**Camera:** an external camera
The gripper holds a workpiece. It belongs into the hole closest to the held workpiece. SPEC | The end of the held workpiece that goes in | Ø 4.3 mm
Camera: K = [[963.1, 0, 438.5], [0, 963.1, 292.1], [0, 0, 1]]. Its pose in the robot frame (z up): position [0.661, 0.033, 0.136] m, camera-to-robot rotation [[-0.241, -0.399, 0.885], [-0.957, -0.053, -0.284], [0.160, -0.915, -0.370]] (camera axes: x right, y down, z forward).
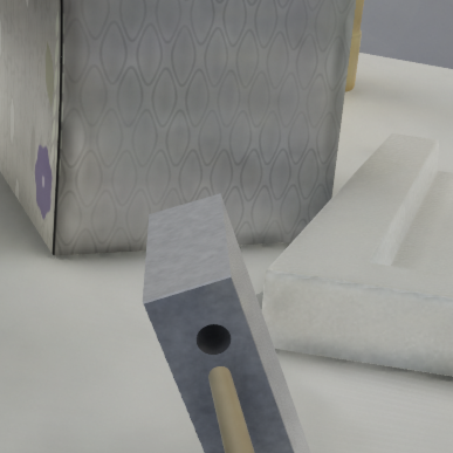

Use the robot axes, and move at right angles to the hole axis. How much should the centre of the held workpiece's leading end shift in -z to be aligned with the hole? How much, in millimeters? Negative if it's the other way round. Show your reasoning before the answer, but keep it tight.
Move right ≈ -0.5 mm, along [0.00, -0.99, 0.14]
Move away from the camera ≈ -1.6 mm, along [0.00, -0.14, -0.99]
z: -0.5 × 0.14 + -1.6 × -0.99 = 1.5 mm
=> -1.5
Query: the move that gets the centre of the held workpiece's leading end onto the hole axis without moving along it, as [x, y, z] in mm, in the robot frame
[0.0, 0.7, 1.5]
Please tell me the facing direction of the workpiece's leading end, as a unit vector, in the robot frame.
[0.99, 0.10, 0.07]
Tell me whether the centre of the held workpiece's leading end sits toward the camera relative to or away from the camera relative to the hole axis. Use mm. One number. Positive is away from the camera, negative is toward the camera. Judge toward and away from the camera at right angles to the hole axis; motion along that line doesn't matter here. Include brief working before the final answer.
Leading end at (219, 375), hole at (213, 339)
Gap along the axis ≈ 10.4 mm
Pushed straight in, it lands at (217, 347)
Its miss has a component of 7.9 px away from the camera
Scale that way ≈ 5.05 px/mm
Offset = 7.9 / 5.05 = 1.6 mm
=> 1.6
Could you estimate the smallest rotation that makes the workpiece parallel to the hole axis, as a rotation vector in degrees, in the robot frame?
[0, 4, -6]
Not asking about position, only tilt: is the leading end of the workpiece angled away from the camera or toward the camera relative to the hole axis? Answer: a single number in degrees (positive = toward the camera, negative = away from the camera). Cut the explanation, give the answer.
5
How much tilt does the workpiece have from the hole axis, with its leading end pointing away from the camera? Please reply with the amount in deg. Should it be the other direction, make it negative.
-5
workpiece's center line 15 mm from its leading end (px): (232, 426)
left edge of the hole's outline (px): (196, 341)
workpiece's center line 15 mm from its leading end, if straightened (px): (223, 421)
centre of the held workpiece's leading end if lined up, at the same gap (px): (215, 367)
